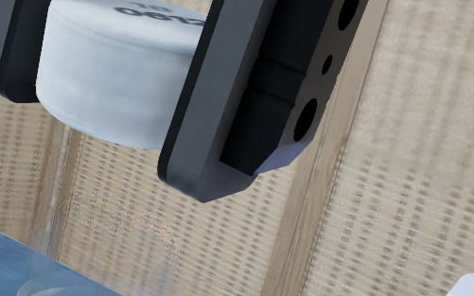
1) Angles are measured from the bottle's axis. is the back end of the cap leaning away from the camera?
no

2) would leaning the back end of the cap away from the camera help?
yes
